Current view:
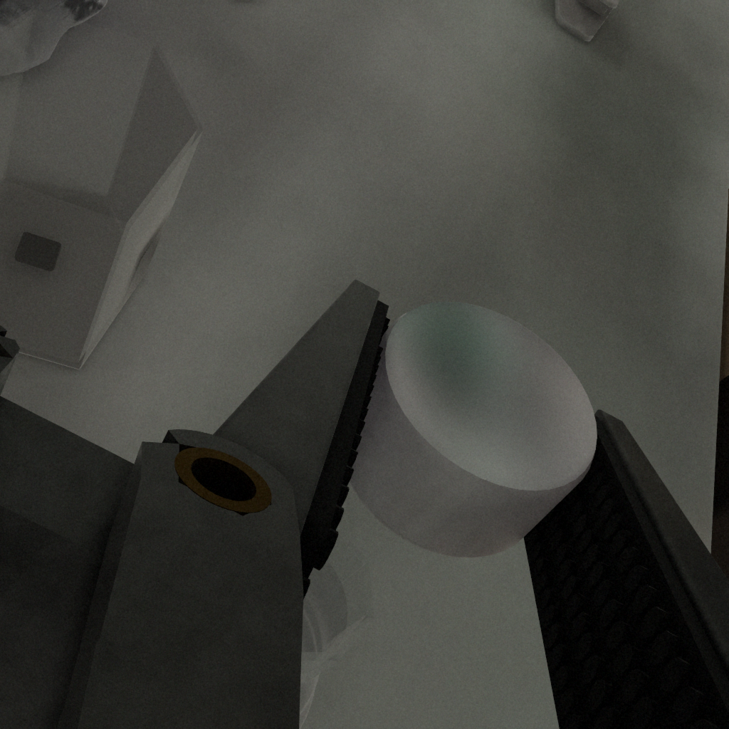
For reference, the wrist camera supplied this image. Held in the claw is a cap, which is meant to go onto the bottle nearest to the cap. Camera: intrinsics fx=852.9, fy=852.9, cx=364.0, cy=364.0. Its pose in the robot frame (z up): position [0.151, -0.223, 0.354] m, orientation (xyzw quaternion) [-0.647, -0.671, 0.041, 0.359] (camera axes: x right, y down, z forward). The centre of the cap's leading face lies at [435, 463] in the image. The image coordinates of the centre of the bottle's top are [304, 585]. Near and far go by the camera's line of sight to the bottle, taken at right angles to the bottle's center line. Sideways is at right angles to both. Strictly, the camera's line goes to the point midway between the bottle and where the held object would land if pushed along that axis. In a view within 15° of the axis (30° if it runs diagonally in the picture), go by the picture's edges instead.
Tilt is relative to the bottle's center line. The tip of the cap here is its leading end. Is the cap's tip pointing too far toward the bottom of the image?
Yes
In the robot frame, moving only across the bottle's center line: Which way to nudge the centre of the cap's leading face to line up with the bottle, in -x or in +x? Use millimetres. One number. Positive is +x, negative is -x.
6.6
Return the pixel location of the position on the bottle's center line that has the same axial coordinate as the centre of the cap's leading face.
[402, 499]
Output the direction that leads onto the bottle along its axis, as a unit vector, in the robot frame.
[0.00, 0.00, -1.00]
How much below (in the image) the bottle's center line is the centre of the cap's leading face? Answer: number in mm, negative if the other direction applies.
-0.8
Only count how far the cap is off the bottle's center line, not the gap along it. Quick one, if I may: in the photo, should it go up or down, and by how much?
Down, 0.8 mm
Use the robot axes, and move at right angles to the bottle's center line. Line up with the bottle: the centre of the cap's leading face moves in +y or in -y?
-y
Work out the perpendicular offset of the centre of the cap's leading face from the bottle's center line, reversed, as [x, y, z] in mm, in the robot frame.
[6.6, -6.5, 0.0]
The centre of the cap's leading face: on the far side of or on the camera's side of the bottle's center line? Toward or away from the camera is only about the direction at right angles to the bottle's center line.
Far side
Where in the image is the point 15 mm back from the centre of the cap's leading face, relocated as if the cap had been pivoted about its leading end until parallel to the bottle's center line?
[488, 415]
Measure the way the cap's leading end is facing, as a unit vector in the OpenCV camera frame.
[-0.38, 0.63, 0.68]
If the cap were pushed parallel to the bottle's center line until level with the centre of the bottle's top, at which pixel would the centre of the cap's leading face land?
[335, 551]
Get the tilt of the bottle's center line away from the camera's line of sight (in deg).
29.3 degrees
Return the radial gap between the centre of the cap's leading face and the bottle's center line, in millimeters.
9.2 mm
